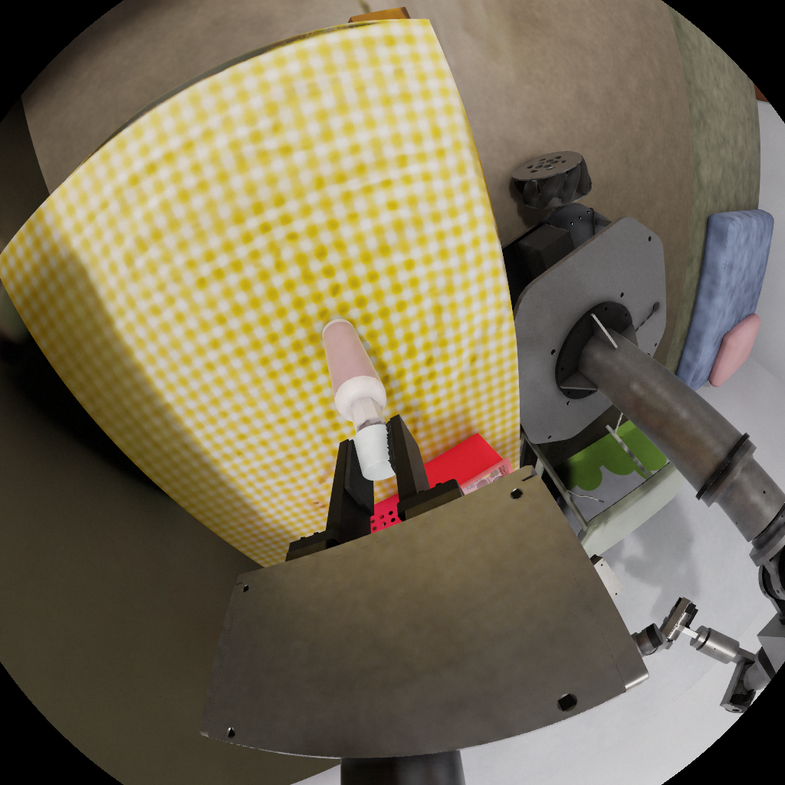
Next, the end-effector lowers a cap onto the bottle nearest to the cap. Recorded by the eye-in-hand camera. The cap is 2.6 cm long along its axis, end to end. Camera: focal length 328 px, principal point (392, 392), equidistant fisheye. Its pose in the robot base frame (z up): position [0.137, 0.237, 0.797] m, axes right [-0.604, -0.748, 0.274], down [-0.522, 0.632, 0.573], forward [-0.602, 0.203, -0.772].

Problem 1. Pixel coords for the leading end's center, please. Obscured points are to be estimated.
(373, 436)

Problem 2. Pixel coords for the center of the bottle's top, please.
(371, 428)

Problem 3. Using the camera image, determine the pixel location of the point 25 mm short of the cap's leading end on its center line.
(383, 469)

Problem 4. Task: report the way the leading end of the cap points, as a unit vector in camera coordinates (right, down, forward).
[-0.27, -0.74, 0.62]

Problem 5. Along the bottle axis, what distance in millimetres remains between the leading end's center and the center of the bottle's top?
4.2 mm

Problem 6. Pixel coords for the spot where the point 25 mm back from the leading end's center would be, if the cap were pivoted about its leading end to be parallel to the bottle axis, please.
(383, 464)

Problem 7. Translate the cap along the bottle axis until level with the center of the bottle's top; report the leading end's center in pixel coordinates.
(371, 431)

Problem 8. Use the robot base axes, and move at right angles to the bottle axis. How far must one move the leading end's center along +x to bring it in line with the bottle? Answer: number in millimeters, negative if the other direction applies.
2.1

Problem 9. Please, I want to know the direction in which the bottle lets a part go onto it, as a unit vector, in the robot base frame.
[0.00, 0.00, -1.00]

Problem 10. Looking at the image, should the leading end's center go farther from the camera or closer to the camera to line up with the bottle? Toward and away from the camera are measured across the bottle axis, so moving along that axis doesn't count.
Closer

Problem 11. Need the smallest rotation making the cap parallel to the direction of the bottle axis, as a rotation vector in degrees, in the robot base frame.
[8, 10, 0]

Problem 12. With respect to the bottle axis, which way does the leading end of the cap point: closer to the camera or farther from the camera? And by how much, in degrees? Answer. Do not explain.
Closer, 13°

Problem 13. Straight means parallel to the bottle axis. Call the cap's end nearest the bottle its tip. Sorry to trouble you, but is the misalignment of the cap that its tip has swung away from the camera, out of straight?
No

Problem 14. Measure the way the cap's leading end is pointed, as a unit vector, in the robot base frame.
[0.17, -0.14, -0.97]

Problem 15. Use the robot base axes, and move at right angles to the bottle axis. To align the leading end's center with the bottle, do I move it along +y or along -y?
-y
